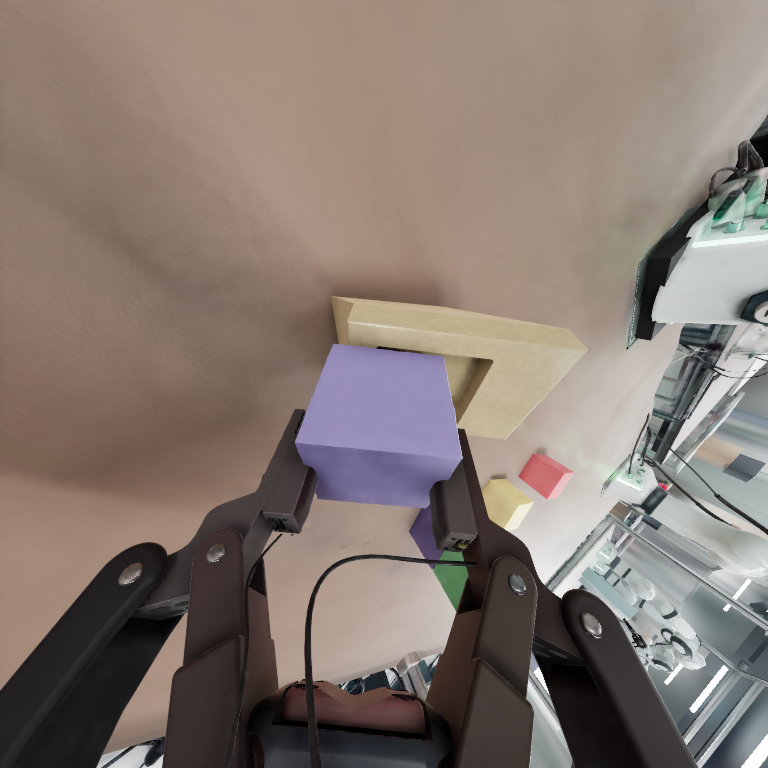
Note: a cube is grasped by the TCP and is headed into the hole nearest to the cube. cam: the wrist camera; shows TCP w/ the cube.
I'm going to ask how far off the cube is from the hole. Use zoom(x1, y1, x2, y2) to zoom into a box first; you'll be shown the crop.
zoom(220, 190, 630, 600)
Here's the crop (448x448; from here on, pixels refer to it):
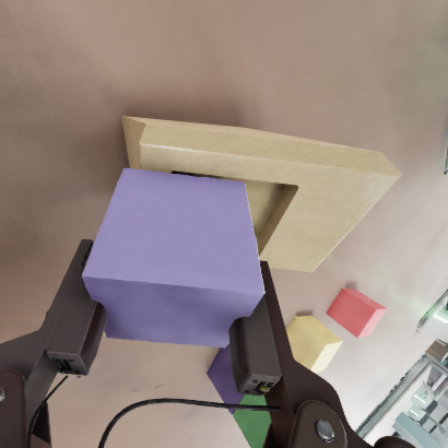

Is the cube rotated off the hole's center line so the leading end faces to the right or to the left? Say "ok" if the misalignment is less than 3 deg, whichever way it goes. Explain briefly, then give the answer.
Leading end at (179, 214)
50 mm back along its center line: (171, 298)
If it were straight, that would be at (170, 298)
The difference has a component of 0.2 px to the right
At about 2.34 px/mm, that's 0.2 / 2.34 = 0.1 mm
Its back end leans asin(0.1 / 50) = 0° that way
So: ok

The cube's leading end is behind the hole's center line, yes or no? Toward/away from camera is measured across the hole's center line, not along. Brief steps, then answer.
Leading end at (179, 214), hole at (222, 220)
Gap along the axis ≈ 1.6 mm
Pushed straight in, it lands at (179, 212)
Its miss has a component of 7.4 px toward the viewer
Scale that way ≈ 1.2 px/mm
Offset = 7.4 / 1.2 = 6.2 mm
So: no

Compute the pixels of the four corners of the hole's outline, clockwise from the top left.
(170, 170), (300, 185), (259, 256), (164, 245)

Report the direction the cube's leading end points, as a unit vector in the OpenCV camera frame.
[0.07, -0.71, 0.70]

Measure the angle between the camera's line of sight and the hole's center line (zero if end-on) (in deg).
47

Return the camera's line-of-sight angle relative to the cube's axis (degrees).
46
